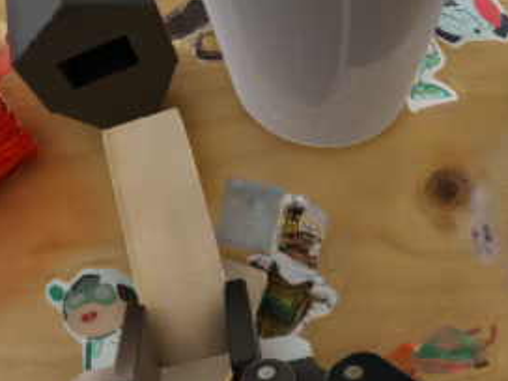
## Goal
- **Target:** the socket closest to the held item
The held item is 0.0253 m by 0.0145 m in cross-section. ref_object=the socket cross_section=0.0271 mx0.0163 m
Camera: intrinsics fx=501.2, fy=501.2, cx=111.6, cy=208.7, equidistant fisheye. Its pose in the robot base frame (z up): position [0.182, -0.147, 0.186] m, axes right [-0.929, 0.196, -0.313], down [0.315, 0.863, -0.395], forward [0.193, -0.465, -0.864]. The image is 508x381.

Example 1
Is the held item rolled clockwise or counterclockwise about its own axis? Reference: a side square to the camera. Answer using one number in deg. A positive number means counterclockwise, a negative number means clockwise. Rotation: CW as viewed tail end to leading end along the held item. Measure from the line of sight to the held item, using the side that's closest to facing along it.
+7.4
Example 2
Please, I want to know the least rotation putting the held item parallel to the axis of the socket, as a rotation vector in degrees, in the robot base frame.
[11, 0, 3]
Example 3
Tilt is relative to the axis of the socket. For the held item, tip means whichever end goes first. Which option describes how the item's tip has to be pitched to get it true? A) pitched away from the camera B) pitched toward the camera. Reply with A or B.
A
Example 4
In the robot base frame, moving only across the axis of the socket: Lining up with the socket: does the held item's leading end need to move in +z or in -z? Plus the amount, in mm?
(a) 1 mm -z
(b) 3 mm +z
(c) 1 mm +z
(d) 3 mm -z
b
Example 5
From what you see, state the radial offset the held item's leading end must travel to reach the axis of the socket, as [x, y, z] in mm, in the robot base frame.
[8.7, -0.1, 3.1]
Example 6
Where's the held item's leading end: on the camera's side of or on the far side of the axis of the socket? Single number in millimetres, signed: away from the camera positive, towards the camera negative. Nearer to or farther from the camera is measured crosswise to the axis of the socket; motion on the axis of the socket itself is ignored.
+2
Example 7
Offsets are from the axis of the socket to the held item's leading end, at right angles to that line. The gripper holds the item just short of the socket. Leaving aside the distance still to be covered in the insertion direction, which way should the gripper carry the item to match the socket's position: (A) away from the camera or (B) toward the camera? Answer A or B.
B
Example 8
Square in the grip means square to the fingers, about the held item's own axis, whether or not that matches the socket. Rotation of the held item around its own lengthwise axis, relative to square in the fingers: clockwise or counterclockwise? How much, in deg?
counterclockwise, 1.0°
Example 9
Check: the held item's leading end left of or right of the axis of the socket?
right
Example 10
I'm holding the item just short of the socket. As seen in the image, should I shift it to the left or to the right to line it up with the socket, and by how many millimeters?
To the left, 9 mm
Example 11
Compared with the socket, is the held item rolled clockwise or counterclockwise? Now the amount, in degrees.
clockwise, 1.6°
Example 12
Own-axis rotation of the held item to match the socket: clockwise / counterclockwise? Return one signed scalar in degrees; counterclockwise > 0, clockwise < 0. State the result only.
+1.6
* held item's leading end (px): [143, 126]
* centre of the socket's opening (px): [98, 63]
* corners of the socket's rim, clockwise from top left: [55, 64], [125, 34], [140, 63], [74, 89]
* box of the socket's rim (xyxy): [55, 34, 140, 89]
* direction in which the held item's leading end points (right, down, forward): [-0.20, -0.94, 0.28]
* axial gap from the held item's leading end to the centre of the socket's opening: 32 mm
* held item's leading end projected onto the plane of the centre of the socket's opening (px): [123, 60]
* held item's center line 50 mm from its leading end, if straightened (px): [181, 267]
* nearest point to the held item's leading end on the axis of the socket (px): [115, 130]
